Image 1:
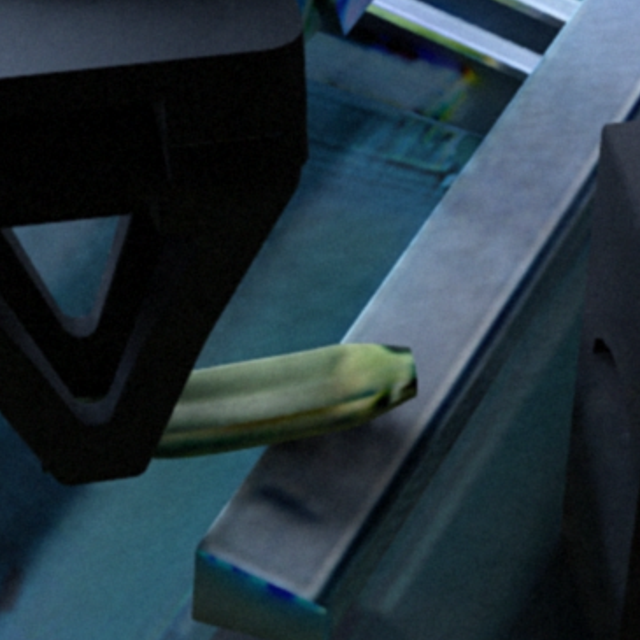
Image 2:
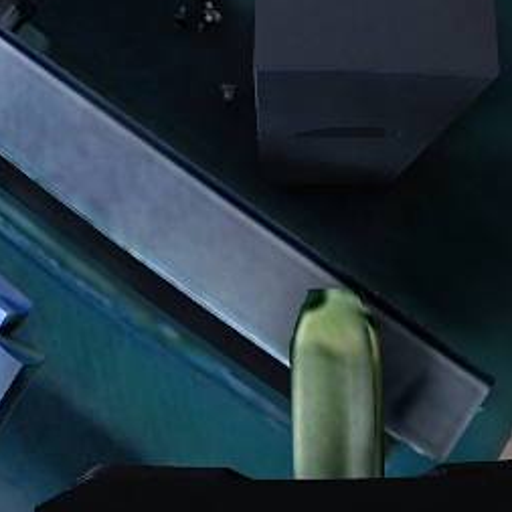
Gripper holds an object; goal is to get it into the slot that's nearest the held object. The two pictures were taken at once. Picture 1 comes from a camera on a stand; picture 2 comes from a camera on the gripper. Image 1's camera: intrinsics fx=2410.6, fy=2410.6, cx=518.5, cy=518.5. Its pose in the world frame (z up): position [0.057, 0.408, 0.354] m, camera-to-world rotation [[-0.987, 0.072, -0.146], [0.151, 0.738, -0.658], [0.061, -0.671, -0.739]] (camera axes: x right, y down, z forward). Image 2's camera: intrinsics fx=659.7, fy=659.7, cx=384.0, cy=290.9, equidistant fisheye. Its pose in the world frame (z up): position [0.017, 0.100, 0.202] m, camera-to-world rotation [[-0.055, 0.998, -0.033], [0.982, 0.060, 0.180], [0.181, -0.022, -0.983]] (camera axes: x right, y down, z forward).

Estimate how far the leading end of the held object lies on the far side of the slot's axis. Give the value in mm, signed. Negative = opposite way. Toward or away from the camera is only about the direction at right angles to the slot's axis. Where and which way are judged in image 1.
-0.2
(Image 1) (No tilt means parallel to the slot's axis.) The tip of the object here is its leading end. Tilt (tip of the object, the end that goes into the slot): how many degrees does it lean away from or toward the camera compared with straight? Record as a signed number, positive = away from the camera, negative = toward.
-4°
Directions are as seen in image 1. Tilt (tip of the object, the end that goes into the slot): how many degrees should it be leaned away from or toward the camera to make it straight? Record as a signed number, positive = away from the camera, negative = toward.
4°
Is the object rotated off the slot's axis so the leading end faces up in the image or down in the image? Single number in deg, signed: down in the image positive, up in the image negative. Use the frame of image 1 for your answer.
-4
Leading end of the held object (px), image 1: (414, 366)
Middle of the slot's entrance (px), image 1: (612, 379)
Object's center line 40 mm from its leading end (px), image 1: (183, 411)
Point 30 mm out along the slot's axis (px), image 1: (444, 400)
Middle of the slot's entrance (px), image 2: (350, 132)
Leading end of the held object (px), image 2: (335, 287)
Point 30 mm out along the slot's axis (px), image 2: (352, 267)
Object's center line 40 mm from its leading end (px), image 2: (337, 470)
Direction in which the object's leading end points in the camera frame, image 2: [0.00, -1.00, -0.08]
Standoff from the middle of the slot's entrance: 34.3 mm
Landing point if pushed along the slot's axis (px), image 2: (332, 126)
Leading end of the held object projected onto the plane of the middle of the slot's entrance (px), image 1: (608, 343)
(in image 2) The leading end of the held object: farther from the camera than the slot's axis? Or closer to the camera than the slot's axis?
Closer
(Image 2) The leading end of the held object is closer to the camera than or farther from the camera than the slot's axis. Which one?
Closer
